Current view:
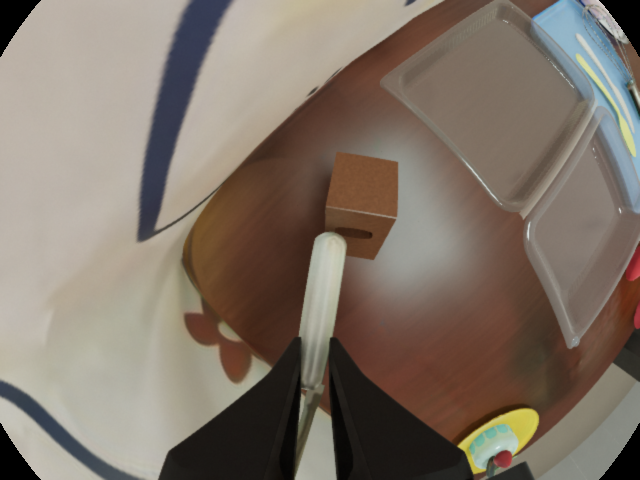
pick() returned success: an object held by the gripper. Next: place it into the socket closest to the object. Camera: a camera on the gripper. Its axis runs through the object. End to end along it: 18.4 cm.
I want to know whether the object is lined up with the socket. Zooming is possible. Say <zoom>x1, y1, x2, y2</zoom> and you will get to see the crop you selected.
<zoom>250, 190, 410, 350</zoom>
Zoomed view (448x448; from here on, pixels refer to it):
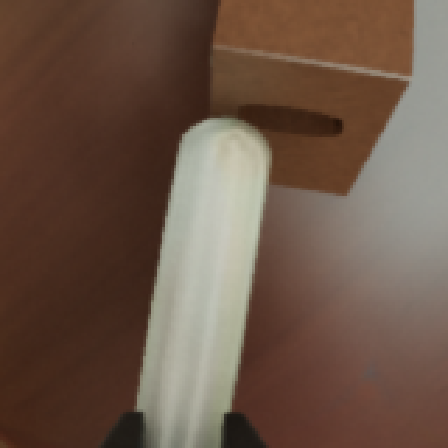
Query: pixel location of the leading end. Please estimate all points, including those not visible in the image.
(230, 122)
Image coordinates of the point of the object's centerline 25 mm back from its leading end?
(211, 235)
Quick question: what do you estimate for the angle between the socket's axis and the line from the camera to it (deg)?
64
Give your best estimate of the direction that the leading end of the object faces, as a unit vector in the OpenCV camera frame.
[0.16, -0.81, 0.57]
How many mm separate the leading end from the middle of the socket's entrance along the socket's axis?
1.3 mm
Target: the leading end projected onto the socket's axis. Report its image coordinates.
(289, 127)
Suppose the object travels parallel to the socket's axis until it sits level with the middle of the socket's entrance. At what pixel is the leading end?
(231, 116)
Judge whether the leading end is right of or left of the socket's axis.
left
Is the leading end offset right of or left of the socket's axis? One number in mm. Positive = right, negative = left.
-11.5
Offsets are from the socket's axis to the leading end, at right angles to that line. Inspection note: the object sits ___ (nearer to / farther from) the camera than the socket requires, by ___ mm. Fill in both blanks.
Farther from, 2.0 mm
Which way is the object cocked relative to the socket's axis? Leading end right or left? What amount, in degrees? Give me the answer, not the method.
1 degree left
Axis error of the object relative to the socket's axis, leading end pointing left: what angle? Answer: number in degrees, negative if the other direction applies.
1
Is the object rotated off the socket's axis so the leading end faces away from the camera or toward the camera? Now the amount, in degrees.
11 degrees away
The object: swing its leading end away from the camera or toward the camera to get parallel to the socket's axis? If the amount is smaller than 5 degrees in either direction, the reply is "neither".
toward
